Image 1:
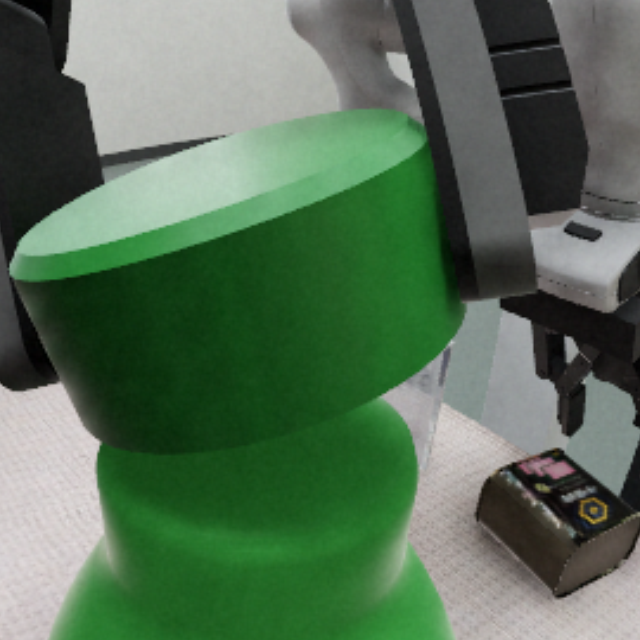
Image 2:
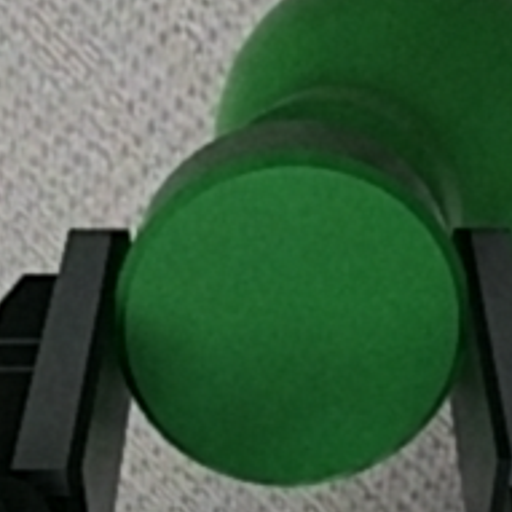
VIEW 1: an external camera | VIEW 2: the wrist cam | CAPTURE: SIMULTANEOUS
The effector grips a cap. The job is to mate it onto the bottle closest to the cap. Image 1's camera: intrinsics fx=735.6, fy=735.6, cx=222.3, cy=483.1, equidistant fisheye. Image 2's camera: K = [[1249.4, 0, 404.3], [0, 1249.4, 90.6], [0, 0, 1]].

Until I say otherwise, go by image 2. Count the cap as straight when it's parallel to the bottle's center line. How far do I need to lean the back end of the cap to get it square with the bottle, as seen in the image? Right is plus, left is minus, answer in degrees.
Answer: -18°

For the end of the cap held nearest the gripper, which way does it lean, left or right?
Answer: right

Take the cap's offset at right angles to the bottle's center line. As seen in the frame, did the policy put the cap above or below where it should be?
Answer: Below
